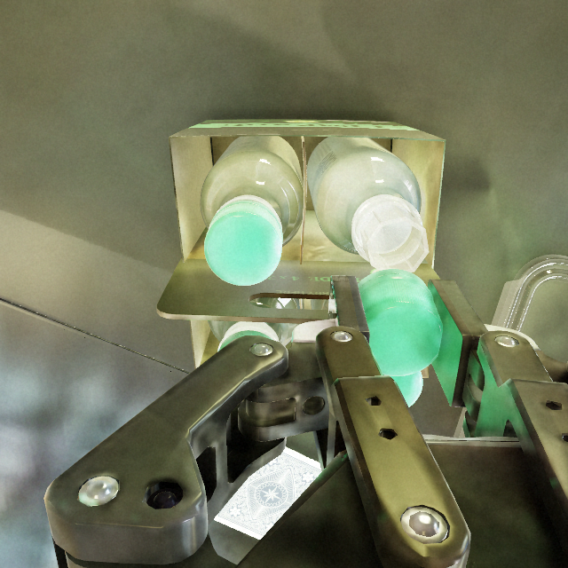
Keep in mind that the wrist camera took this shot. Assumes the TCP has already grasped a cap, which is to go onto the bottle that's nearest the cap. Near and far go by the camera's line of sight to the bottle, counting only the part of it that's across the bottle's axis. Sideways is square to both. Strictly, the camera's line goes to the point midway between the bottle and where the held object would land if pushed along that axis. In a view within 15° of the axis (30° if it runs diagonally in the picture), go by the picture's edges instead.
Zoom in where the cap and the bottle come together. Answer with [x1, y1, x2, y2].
[240, 130, 500, 390]
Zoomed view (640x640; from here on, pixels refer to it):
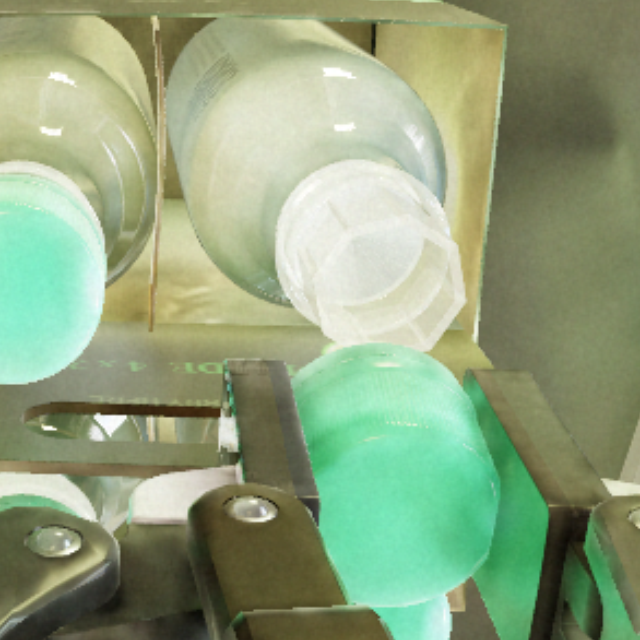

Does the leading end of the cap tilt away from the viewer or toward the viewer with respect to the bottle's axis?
toward

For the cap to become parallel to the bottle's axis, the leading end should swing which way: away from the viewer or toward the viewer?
away

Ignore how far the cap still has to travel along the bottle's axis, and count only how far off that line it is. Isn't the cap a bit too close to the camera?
No

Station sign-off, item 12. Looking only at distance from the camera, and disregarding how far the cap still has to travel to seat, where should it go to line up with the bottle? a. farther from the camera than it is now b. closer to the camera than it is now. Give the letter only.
b

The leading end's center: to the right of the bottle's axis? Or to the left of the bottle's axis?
left

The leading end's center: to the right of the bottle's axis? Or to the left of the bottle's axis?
left

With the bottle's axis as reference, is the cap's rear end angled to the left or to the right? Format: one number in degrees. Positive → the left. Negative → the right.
6

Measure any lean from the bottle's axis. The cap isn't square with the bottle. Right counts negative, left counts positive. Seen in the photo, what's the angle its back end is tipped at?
6°

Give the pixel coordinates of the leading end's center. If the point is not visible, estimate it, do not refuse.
(368, 429)

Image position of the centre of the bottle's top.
(389, 290)

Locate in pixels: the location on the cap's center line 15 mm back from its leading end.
(386, 496)

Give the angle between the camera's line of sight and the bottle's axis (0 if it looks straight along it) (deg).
21

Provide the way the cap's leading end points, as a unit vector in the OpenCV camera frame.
[0.03, -0.50, 0.87]

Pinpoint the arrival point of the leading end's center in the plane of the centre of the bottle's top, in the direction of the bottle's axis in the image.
(347, 385)
